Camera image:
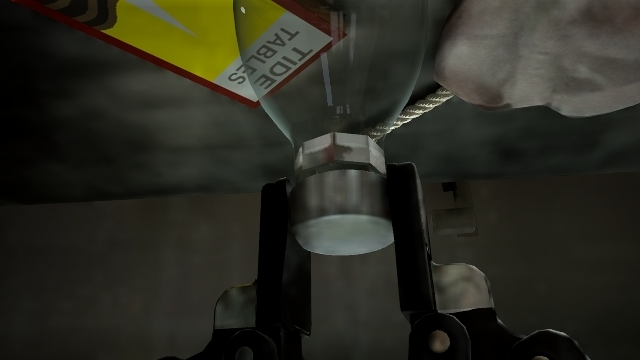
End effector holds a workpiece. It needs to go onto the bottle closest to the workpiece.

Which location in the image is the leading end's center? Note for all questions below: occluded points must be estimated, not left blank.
[343, 196]
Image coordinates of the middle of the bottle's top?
[340, 182]
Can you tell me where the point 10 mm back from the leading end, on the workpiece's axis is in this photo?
[345, 230]
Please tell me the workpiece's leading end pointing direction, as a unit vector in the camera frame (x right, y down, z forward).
[-0.02, -0.87, 0.49]
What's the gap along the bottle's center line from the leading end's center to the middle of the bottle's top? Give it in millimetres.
3.0 mm
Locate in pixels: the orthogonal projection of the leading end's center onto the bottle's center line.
[340, 192]
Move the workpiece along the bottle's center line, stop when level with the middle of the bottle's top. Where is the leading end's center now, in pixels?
[343, 186]
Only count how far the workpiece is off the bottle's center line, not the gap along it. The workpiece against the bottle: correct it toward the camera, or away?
toward the camera
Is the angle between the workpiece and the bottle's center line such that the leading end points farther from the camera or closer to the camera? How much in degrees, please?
2 deg farther
